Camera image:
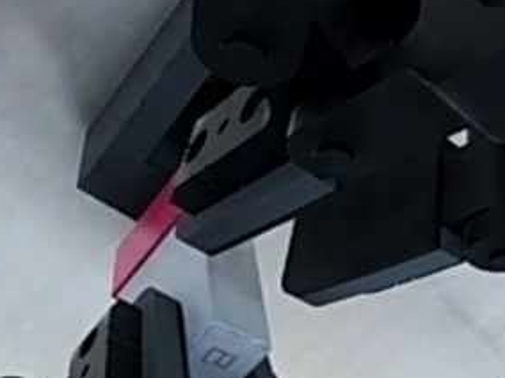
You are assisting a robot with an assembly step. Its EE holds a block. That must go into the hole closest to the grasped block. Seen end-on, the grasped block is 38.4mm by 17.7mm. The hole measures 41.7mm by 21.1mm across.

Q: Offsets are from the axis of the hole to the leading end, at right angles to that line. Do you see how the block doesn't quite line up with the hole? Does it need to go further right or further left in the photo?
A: It needs to go further right.

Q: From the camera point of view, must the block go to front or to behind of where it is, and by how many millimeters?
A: To front, 23 mm

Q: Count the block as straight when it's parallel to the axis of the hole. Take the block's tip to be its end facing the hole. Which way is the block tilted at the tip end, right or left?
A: Right
